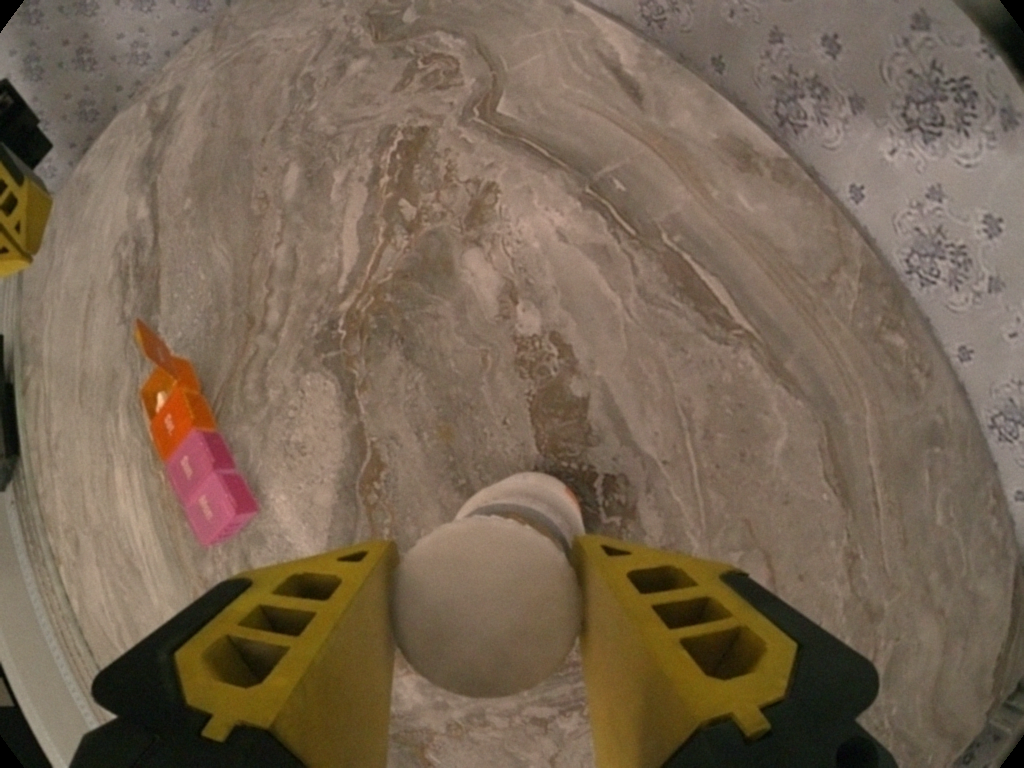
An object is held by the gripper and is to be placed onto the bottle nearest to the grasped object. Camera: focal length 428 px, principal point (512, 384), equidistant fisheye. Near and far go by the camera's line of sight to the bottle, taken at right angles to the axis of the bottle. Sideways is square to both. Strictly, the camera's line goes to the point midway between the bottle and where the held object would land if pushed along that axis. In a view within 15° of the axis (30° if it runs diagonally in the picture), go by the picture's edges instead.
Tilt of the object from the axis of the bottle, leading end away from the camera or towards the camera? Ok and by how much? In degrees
12° away

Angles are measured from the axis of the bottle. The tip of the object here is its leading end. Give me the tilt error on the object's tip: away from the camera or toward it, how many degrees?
Away from the camera, 12°

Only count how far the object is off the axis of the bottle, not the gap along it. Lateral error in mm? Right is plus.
-0.9 mm

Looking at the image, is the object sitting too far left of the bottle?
Yes

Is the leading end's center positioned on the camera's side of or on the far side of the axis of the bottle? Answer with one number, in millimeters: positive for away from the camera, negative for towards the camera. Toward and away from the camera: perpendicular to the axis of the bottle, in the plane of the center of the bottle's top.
5.8

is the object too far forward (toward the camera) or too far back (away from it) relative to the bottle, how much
too far back, 5.8 mm

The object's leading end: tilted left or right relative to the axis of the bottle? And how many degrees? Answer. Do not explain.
5° left

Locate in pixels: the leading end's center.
(485, 599)

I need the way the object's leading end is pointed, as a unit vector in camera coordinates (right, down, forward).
[-0.05, 0.30, 0.95]

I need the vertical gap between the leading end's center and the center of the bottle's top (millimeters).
12.1

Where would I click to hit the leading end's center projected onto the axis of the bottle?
(499, 581)

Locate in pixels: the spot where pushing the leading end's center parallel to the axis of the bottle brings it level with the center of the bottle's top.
(494, 584)
